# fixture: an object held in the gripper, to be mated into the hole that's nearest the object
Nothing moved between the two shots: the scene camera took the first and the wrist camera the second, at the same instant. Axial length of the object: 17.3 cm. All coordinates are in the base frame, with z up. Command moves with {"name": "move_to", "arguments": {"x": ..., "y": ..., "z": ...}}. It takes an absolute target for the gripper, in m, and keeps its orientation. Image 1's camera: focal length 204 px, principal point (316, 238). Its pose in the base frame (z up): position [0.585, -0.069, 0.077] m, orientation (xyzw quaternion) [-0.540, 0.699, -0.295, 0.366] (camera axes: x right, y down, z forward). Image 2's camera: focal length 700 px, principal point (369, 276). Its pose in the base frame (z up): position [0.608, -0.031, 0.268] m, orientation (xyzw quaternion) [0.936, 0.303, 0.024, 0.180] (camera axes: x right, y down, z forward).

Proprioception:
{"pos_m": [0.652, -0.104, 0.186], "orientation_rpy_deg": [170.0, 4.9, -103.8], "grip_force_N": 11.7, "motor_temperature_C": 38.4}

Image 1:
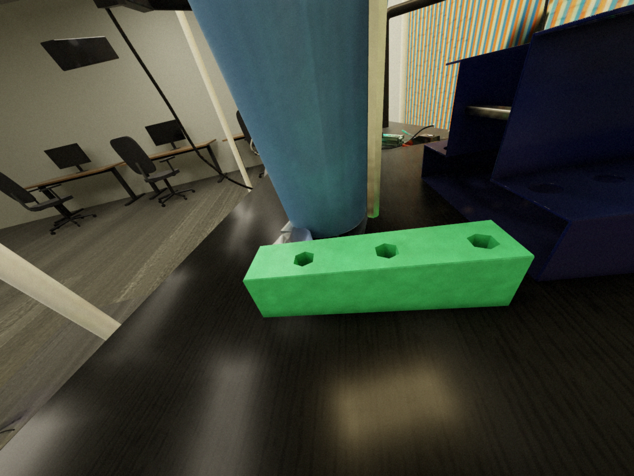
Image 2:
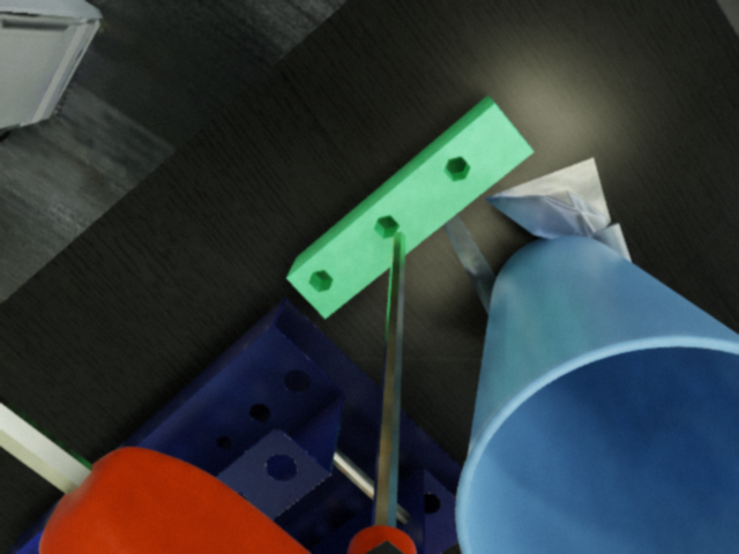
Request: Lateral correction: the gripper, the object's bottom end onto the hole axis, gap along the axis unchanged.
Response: {"name": "move_to", "arguments": {"x": 0.649, "y": -0.108, "z": 0.186}}
